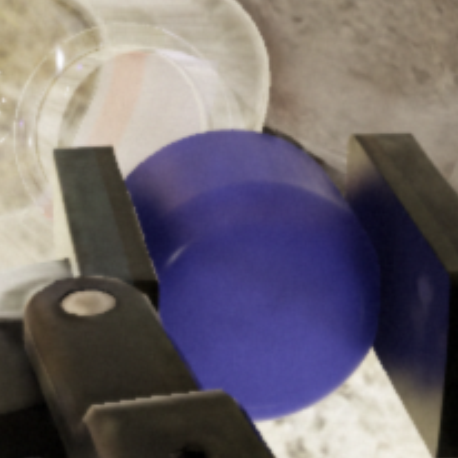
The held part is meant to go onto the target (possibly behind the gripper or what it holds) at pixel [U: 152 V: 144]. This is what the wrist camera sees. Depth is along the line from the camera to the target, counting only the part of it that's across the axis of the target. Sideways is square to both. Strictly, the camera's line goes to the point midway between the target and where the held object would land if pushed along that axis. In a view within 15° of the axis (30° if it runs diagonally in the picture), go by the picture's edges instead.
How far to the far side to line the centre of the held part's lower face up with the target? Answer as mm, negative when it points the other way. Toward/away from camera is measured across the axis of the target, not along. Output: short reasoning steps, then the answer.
Leading end at (221, 244), target at (152, 144)
Gap along the axis ≈ 8.6 mm
Pushed straight on, it lands at (200, 232)
Its miss has a component of 79.5 px to the far side
Scale that way ≈ 7.31 px/mm
Offset = 79.5 / 7.31 = 10.9 mm
Final answer: -10.9
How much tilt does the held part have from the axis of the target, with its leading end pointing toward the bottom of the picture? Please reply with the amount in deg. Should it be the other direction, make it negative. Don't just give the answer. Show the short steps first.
Leading end at (221, 244)
20 mm back along its center line: (258, 321)
If it were straight, that would be at (280, 275)
The difference has a component of 51.8 px toward the bottom of the picture
At about 8.95 px/mm, that's 51.8 / 8.95 = 5.8 mm
Its back end leans asin(5.8 / 20) = 17° that way, so its leading end points toward the top of the picture
Final answer: -17
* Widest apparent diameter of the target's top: 195 px
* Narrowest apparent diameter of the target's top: 187 px
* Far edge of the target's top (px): (238, 183)
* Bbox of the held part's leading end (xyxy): [97, 128, 345, 352]
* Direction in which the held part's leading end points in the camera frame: [-0.01, -0.34, 0.94]
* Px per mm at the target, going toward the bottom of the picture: 7.6
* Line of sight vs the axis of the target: 17°
